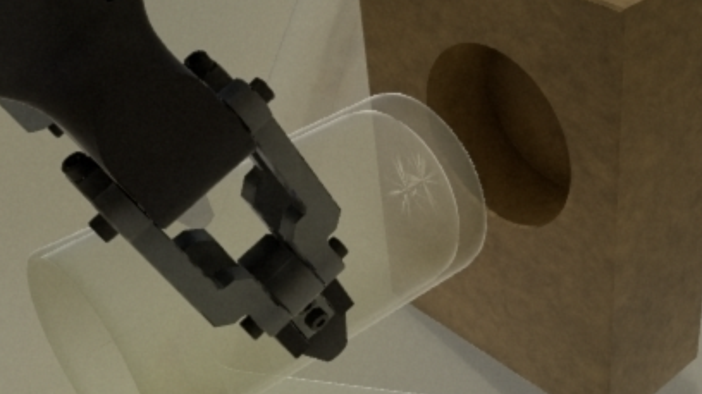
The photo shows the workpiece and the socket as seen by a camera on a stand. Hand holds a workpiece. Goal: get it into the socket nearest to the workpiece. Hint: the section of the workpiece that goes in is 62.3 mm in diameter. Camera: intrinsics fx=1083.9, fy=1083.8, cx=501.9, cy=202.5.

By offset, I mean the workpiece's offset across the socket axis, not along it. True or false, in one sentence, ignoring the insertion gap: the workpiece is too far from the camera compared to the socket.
True, it is too far from the camera.

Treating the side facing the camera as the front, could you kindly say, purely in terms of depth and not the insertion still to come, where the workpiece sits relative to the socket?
Behind it
